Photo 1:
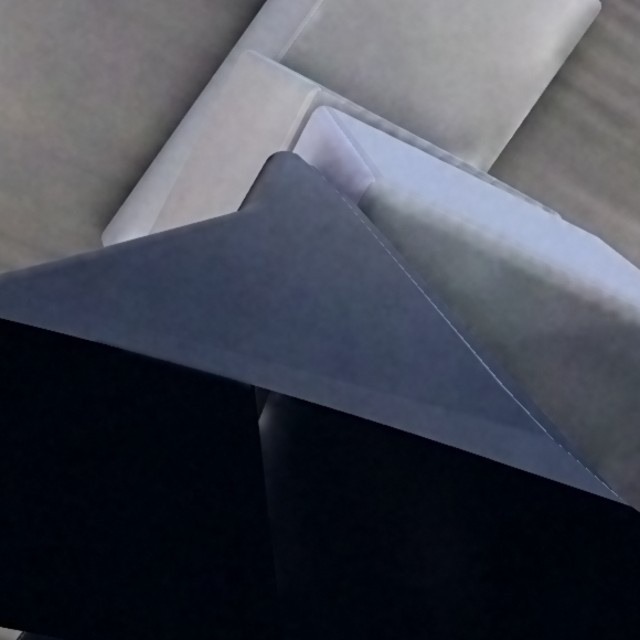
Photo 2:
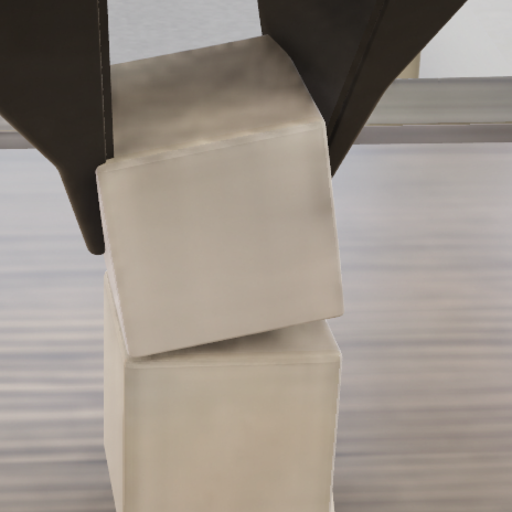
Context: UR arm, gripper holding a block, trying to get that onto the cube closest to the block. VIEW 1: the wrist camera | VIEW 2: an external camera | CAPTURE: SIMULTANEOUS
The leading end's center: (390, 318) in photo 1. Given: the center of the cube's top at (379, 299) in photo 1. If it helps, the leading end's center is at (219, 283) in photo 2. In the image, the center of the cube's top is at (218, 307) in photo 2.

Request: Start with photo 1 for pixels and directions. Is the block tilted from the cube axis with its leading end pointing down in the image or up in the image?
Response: down

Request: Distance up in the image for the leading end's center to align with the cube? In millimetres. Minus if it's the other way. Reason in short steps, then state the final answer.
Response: Leading end at (390, 318), cube at (379, 299)
Gap along the axis ≈ 3.9 mm
Pushed straight on, it lands at (376, 304)
Its miss has a component of 4.1 px down in the image
Scale that way ≈ 10.24 px/mm
Offset = 4.1 / 10.24 = 0.4 mm
So: 0.4

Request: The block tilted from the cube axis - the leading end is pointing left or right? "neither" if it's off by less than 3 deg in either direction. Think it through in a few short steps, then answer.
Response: Leading end at (390, 318)
10 mm back along its center line: (411, 360)
If it were straight, that would be at (431, 361)
The difference has a component of 20.2 px left
At about 11.81 px/mm, that's 20.2 / 11.81 = 1.7 mm
Its tail end leans asin(1.7 / 10) = 10° that way, so its leading end points right
So: right

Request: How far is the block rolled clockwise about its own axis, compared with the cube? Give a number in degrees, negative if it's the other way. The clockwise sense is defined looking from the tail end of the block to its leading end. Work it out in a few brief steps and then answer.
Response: Across its leading end, its midline runs from (314, 460) to (469, 172)
Matched to the cube, that would run from (310, 459) to (472, 174)
So it's rolled about 2° counterclockwise
So: -2
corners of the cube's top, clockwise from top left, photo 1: (318, 84), (576, 221), (432, 485), (159, 387)
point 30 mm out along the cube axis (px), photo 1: (523, 446)
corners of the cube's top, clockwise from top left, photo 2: (103, 264), (304, 258), (345, 354), (123, 361)
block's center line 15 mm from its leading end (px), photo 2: (206, 187)
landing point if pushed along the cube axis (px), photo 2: (218, 308)

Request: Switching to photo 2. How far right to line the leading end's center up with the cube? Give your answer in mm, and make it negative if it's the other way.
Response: 0.0

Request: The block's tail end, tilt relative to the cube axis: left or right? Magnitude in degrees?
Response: 9 deg left

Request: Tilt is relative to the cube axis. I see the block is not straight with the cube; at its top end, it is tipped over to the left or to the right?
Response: It is tipped to the left.
